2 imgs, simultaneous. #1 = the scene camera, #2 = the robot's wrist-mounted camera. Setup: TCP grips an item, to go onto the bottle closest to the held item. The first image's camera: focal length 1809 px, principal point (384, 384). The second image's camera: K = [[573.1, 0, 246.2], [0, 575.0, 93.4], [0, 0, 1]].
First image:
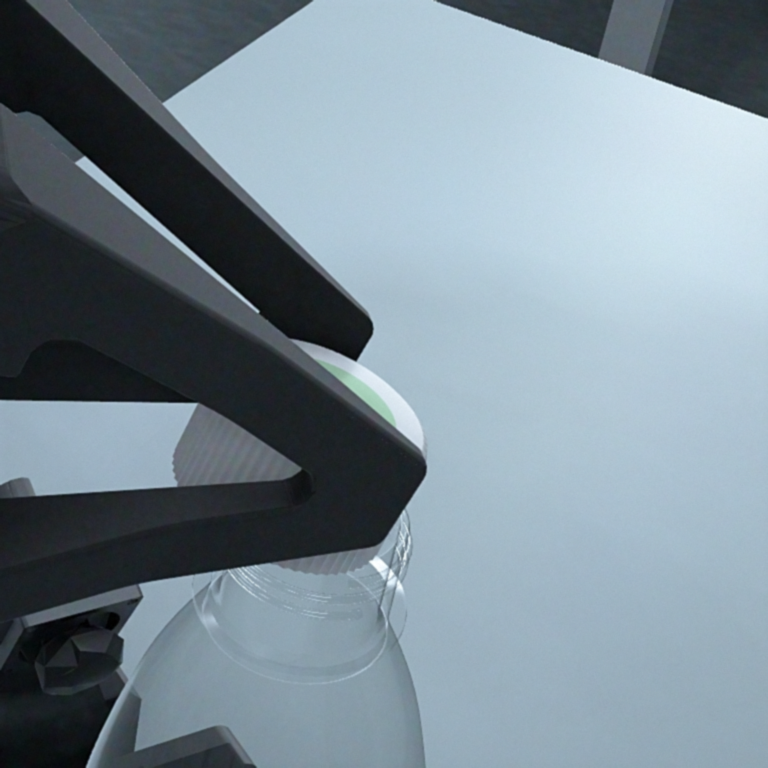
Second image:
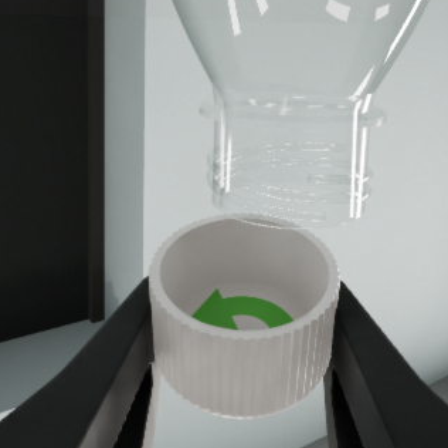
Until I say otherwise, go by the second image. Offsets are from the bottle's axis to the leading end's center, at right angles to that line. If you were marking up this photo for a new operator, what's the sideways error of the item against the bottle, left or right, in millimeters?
Left, 7.0 mm

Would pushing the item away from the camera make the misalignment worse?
No

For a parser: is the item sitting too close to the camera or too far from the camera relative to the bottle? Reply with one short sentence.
It is too close to the camera.

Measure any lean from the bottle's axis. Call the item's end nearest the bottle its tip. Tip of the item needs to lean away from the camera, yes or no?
Yes

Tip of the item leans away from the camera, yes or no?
No
